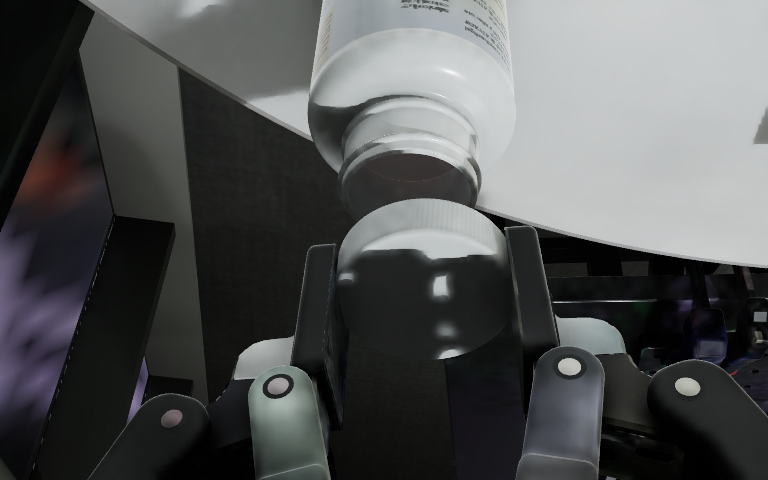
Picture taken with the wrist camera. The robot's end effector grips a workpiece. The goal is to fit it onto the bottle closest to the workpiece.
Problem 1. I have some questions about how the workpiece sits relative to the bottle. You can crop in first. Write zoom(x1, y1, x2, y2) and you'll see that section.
zoom(270, 80, 580, 390)
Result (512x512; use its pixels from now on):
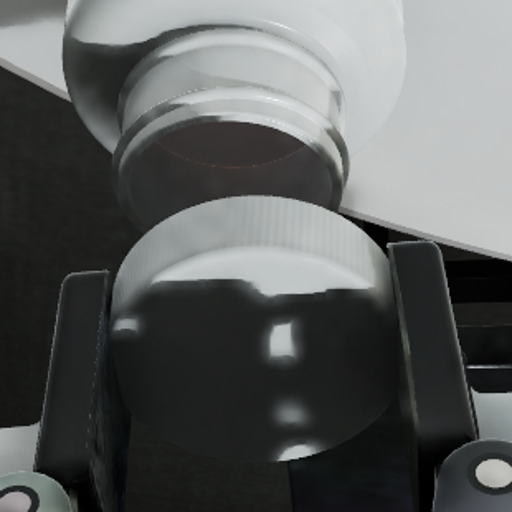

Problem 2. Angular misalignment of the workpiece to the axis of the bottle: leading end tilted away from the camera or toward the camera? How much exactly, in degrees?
away, 12°

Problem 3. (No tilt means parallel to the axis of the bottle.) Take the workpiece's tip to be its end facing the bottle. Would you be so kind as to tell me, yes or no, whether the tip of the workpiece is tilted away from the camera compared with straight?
Yes

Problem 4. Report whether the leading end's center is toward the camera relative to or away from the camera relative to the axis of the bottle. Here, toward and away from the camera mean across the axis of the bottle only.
toward

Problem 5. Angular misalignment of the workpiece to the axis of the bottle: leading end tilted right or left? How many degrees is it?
0°

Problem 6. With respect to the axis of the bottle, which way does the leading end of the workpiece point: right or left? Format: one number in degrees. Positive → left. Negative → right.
0

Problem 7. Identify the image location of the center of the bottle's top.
(229, 194)

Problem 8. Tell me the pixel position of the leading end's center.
(255, 309)

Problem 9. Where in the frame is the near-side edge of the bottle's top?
(230, 113)

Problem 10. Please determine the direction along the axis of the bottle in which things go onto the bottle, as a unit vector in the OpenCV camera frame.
[0.04, -0.79, 0.62]

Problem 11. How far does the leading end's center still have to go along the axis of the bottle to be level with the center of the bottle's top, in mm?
24.3 mm

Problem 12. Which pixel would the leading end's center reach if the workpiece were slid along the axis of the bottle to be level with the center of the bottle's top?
(256, 180)

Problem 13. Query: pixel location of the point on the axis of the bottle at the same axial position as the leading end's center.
(226, 322)

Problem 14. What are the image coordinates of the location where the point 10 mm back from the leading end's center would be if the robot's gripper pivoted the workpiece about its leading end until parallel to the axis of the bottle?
(254, 369)
